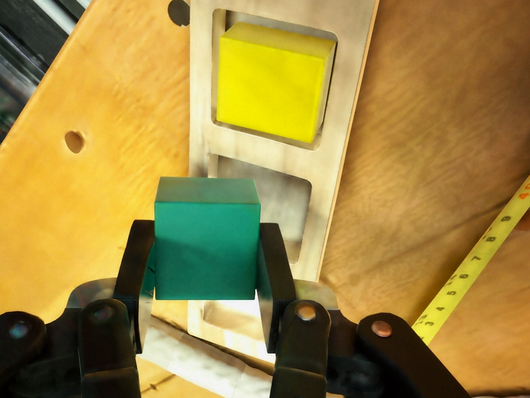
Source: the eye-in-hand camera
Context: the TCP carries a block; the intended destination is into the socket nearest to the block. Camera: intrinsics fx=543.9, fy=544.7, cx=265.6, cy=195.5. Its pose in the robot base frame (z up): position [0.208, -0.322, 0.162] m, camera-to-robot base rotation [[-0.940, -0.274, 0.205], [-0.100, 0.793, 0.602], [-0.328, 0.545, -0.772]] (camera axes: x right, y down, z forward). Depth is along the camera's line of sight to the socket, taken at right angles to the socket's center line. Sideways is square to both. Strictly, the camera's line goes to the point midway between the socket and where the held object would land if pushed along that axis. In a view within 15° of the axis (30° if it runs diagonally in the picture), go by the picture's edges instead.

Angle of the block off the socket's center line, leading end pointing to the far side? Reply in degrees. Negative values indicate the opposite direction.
+25.1
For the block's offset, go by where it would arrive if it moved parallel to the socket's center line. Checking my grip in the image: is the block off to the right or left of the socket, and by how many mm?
Left, 12.2 mm
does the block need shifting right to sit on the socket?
yes
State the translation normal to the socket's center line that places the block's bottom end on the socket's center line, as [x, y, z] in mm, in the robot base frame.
[-13.3, -0.4, 0.0]
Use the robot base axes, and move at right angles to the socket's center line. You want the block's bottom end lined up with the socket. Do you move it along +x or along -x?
-x
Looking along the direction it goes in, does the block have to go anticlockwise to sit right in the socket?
No
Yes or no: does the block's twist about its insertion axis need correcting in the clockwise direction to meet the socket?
Yes
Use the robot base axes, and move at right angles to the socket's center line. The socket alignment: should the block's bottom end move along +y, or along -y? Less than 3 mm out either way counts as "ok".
ok
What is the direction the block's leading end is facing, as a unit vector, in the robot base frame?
[0.39, 0.28, -0.88]
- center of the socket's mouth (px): (255, 211)
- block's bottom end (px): (206, 222)
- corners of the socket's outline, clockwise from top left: (208, 151), (313, 181), (297, 265), (205, 236)
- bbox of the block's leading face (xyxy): [159, 175, 254, 266]
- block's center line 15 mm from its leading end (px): (206, 241)
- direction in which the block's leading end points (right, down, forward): [-0.11, -0.36, 0.93]
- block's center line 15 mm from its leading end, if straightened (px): (187, 249)
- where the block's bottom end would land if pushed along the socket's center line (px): (221, 201)
